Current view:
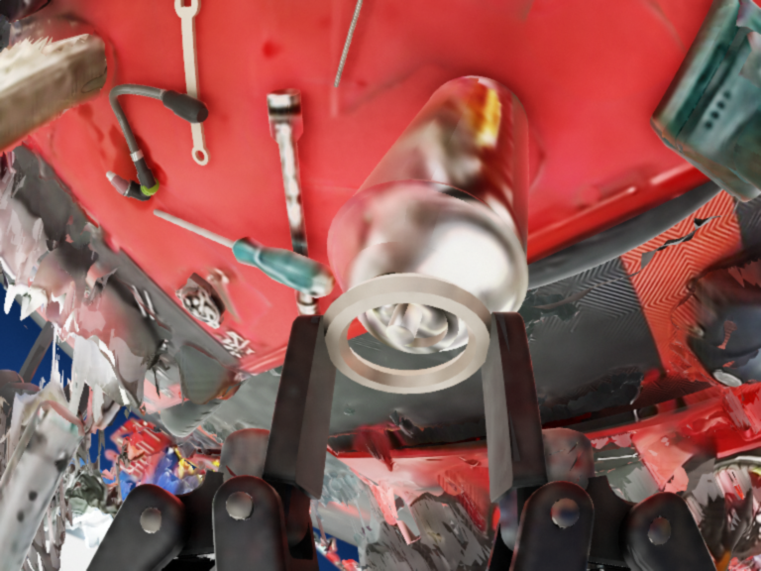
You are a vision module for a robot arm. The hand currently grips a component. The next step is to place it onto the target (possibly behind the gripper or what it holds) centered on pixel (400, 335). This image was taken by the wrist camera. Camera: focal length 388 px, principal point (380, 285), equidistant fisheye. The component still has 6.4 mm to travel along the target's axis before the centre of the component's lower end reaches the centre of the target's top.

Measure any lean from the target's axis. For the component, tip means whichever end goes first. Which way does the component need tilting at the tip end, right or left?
Right

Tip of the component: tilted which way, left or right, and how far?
15° to the left

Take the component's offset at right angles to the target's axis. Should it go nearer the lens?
No

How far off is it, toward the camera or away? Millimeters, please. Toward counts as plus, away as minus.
+10.3 mm

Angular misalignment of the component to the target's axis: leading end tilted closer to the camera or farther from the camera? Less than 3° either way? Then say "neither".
Farther

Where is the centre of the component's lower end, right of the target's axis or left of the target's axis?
Right

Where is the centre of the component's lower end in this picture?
(407, 332)

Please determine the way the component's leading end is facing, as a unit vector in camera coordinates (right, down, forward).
[0.06, -0.68, 0.73]

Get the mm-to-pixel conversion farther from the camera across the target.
2.2

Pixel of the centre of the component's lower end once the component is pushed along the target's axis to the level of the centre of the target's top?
(414, 314)

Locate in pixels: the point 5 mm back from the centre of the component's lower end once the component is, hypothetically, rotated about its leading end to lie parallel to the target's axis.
(401, 348)

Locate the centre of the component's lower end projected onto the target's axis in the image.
(393, 353)

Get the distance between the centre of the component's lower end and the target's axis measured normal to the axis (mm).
10.4
